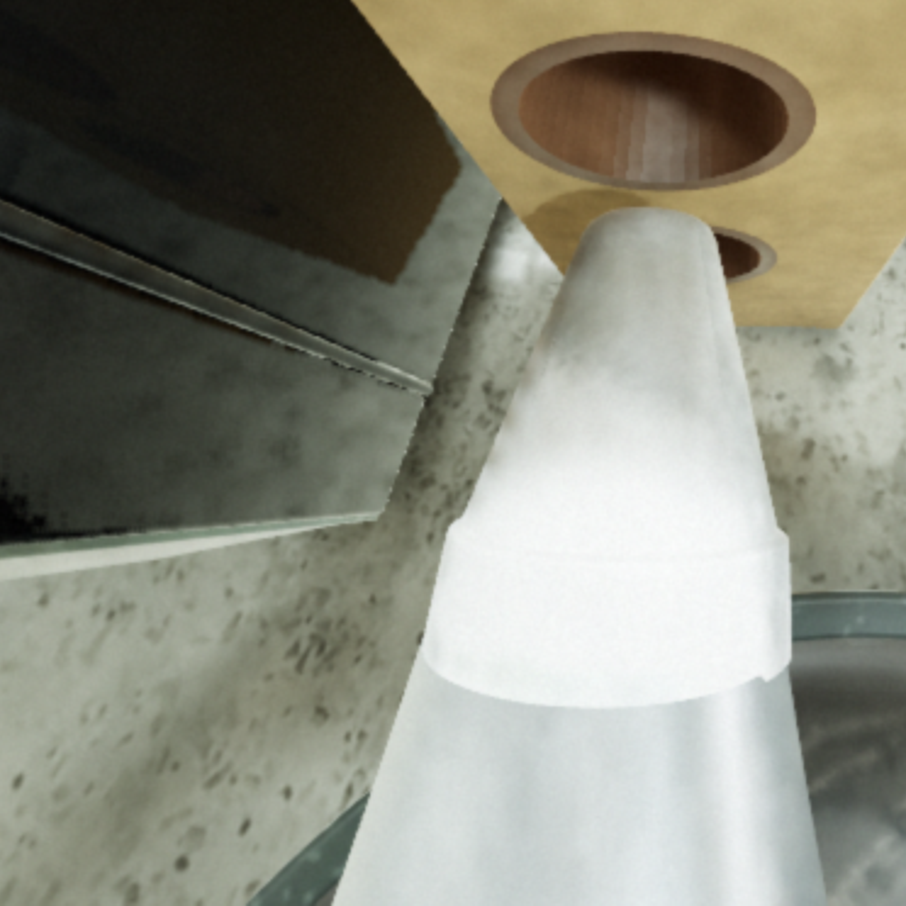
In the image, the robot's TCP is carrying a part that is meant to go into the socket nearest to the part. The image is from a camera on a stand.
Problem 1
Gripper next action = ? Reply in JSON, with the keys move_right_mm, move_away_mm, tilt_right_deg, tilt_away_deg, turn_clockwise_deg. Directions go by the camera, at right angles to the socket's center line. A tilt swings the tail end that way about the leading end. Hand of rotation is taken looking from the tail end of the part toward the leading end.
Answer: {"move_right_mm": -0.7, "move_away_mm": -10.4, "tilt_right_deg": 1, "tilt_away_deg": -6, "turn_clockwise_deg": 0}
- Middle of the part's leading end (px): [652, 219]
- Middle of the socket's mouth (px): [654, 126]

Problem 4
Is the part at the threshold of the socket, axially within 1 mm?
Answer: No
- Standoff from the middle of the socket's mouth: 9.2 mm
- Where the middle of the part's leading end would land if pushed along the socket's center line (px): [656, 162]
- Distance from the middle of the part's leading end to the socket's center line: 10.4 mm
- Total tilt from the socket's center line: 6°
